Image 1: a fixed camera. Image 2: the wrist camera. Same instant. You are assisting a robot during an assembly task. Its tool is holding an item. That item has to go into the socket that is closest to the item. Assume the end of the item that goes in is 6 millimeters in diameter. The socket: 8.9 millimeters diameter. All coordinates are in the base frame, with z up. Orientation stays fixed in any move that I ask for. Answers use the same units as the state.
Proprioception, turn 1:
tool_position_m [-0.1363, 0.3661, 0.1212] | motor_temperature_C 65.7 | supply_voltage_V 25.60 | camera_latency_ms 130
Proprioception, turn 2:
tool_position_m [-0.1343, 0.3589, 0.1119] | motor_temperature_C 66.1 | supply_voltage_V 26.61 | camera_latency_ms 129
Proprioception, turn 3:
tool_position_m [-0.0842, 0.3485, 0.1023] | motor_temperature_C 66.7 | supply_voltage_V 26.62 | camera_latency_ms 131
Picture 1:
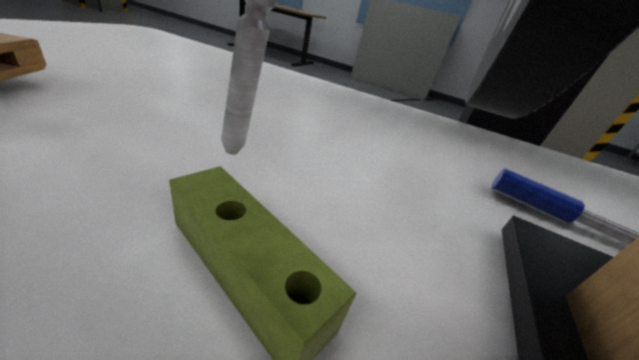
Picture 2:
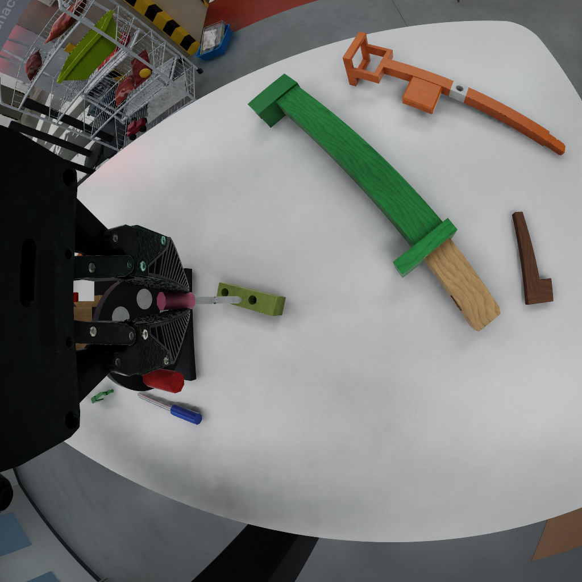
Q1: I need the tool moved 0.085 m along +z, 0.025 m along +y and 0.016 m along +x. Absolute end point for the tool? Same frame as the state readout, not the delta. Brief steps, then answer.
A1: Now at [-0.0842, 0.3485, 0.1023]
Move by [0.0160, 0.0250, 0.0850]
x: -0.0842 + 0.0160 = -0.0682
y: 0.3485 + 0.0250 = 0.3735
z: 0.1023 + 0.0850 = 0.1873
So: [-0.0682, 0.3735, 0.1873]
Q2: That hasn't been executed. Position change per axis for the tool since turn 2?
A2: [0.0501, -0.0104, -0.0096]
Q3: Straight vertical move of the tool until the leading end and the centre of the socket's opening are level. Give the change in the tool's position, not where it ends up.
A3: [0.0000, 0.0000, -0.0204]
